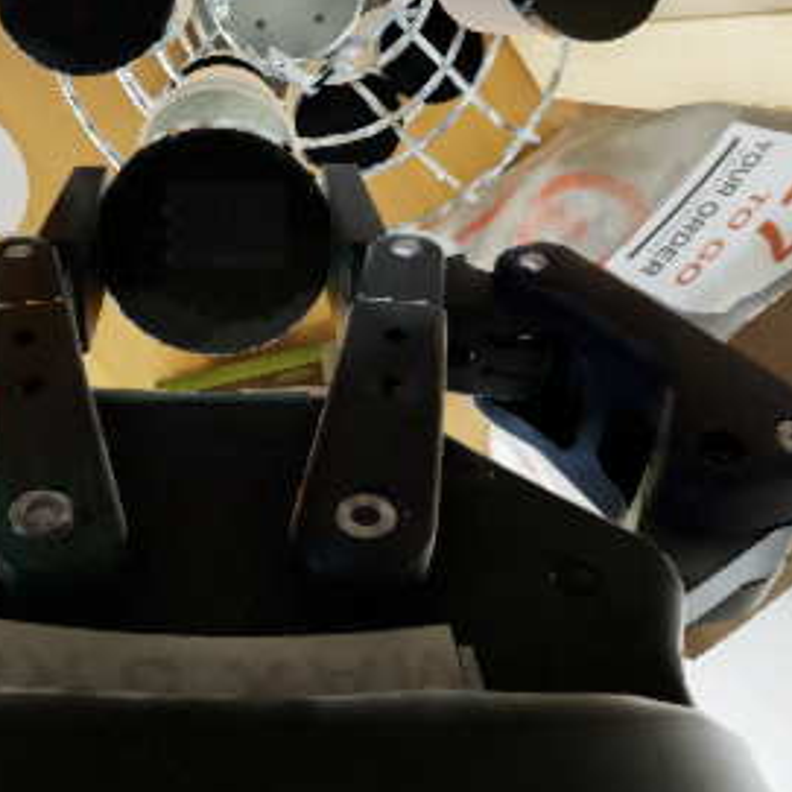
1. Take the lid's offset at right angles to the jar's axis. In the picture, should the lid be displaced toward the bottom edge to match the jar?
No

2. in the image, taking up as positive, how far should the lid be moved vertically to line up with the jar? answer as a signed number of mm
+6.4 mm

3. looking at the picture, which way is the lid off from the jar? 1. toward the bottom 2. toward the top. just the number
1
